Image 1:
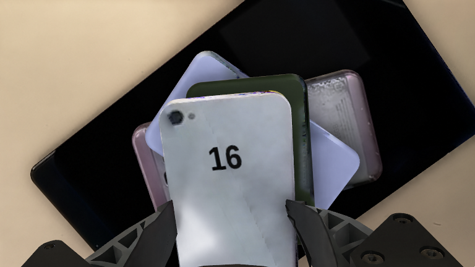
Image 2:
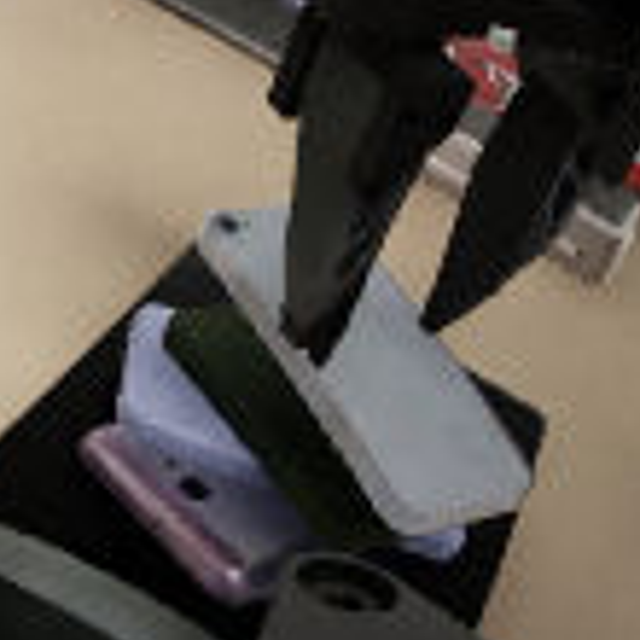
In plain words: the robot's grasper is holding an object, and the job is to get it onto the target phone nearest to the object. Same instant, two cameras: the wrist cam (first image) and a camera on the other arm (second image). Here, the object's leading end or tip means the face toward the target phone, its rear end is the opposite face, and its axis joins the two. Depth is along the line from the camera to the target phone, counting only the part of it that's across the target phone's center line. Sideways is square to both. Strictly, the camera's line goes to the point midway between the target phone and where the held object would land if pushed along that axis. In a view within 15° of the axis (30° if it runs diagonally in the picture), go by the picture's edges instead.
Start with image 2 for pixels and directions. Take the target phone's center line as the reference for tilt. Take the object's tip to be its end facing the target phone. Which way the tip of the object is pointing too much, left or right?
It points too much to the left.

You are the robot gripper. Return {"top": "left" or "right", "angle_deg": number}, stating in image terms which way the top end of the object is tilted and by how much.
{"top": "right", "angle_deg": 5}

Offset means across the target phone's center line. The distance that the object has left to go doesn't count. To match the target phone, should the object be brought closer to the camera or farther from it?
Farther

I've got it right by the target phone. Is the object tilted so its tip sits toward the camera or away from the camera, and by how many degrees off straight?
Tip away from the camera, 5°

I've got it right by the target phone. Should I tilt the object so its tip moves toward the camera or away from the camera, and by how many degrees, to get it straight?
Tip toward the camera, 5°
